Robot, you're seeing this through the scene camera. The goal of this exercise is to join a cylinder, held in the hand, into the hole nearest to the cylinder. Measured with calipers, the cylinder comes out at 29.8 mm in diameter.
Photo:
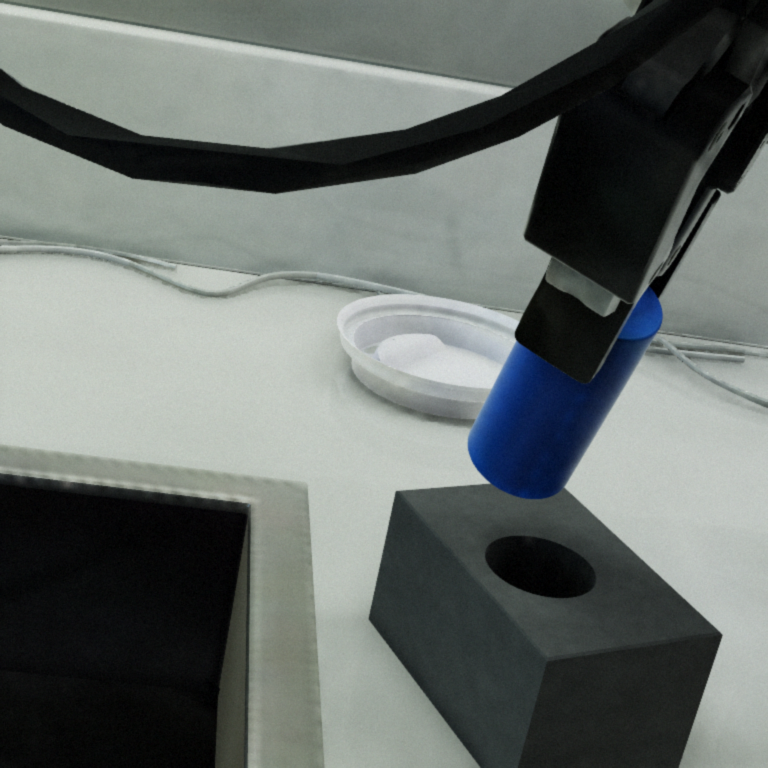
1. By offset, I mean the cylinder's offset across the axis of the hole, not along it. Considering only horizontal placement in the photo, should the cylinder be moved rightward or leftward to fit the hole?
It should be moved rightward.
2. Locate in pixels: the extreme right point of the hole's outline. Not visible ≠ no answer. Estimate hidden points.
(596, 580)
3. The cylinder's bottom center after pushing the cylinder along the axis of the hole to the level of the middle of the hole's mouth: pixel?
(499, 532)
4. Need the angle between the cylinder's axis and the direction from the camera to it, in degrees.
47 deg
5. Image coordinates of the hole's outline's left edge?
(485, 550)
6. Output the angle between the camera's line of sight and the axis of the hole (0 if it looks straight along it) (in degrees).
61 deg
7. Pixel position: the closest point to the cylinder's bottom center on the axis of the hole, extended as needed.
(560, 489)
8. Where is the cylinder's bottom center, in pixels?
(518, 457)
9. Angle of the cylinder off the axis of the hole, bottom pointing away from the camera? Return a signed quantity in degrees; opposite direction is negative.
19
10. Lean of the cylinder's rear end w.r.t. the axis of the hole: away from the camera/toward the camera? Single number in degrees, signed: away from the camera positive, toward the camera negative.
-19
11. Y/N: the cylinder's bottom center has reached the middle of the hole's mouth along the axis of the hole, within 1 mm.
no
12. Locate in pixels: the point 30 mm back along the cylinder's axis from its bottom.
(560, 382)
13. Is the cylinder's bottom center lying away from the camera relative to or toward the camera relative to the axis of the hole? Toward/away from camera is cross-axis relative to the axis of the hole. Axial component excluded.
away
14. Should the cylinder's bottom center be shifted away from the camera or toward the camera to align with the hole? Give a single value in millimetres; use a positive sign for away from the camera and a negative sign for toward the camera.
-12.3
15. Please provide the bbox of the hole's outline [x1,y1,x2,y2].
[484, 535, 595, 598]
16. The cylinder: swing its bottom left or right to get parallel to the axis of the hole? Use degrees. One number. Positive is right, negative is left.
11
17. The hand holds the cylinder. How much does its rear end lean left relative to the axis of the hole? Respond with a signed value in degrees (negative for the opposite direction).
-11
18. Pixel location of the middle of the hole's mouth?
(540, 565)
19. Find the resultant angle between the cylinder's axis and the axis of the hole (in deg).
22 deg
